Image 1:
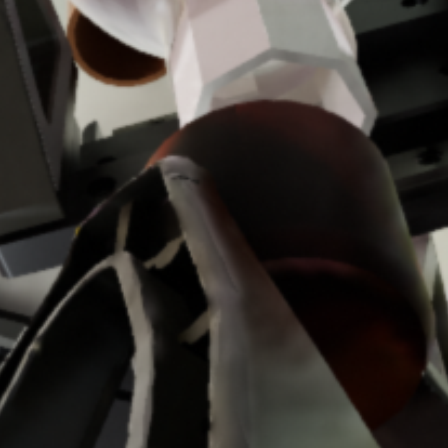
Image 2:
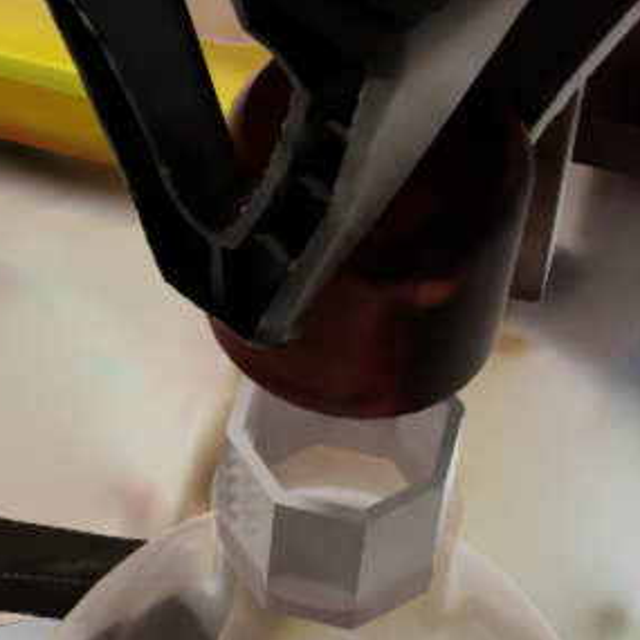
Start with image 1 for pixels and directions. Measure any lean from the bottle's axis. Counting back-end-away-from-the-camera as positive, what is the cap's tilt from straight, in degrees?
-4 degrees

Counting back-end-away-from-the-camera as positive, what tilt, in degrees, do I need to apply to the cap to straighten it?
4 degrees

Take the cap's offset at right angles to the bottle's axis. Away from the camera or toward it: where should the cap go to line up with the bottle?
Away from it

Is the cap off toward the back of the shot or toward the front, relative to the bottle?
Toward the front

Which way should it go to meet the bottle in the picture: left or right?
Right

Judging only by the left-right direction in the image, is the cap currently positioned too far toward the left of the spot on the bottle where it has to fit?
Yes

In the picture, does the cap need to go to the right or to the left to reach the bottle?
It needs to go to the right.

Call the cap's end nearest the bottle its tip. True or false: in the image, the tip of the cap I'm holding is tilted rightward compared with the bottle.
True

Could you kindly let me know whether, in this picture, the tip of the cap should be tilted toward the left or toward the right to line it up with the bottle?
The tip should be tilted toward the left.

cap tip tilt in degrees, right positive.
3
